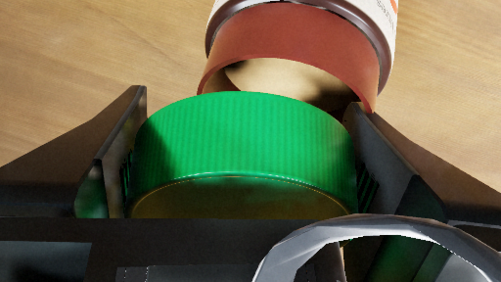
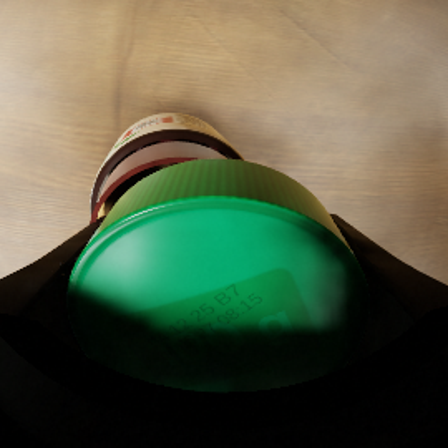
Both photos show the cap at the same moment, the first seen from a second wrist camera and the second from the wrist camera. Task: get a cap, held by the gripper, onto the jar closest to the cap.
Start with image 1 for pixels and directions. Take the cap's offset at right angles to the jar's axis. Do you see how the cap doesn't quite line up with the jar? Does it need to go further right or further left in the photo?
It needs to go further right.
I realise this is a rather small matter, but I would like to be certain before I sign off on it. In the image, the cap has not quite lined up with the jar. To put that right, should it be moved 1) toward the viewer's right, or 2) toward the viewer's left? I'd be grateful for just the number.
1
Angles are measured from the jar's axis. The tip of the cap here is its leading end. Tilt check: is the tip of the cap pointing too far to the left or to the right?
left
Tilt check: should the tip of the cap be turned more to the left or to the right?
right
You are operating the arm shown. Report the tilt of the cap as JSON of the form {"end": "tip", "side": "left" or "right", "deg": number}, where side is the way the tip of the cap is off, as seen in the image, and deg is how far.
{"end": "tip", "side": "left", "deg": 11}
